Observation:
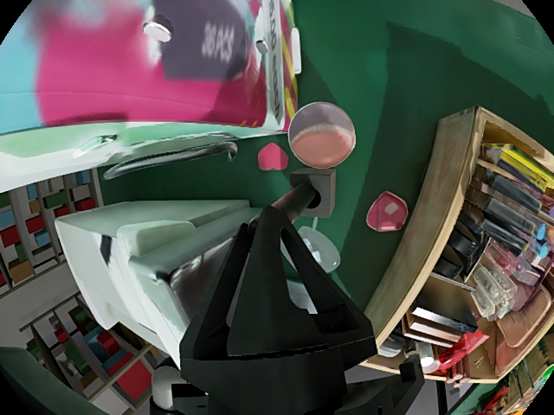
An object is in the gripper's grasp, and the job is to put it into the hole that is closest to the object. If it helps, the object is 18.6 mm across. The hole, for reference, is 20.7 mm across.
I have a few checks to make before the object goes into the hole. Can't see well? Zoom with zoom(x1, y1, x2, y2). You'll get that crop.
zoom(250, 140, 350, 240)
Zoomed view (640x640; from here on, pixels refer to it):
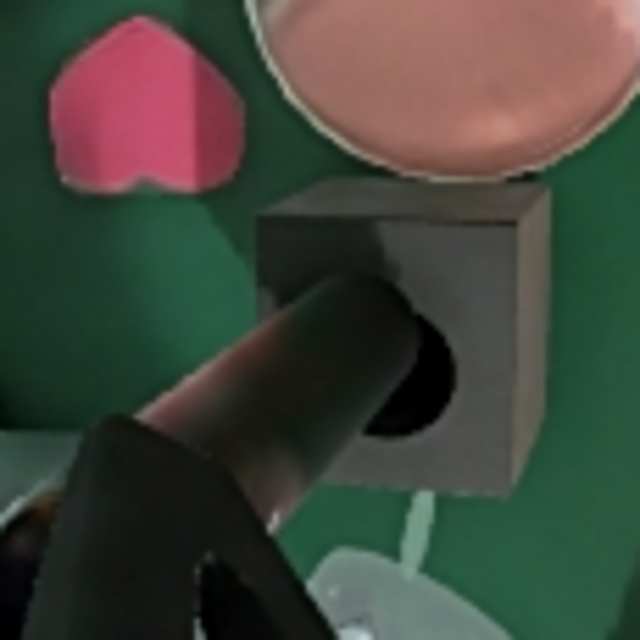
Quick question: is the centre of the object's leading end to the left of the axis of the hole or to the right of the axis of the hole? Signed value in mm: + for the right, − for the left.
-4.0
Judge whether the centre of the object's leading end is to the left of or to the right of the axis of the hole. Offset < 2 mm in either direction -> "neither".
left
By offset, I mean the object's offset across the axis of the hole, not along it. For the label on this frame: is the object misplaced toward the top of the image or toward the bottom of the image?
Top
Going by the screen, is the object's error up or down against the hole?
The error is up on the screen.
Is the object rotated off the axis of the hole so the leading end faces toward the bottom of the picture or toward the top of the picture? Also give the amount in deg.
0 degrees
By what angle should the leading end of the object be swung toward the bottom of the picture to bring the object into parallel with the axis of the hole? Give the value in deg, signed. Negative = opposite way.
0
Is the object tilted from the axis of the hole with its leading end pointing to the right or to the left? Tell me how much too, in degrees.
0 degrees
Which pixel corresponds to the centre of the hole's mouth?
(386, 372)
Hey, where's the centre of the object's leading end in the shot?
(359, 332)
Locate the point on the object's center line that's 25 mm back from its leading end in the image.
(315, 374)
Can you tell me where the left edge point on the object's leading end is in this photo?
(298, 327)
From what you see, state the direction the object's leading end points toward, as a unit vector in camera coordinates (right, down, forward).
[0.35, -0.28, 0.89]
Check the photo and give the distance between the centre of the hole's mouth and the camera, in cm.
21.1 cm
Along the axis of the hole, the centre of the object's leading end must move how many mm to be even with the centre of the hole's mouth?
Unclear from this far: roughly 0 to 17 mm. A closer look would help.
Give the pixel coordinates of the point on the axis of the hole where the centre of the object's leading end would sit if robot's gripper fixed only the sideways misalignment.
(384, 374)
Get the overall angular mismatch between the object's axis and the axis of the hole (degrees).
0
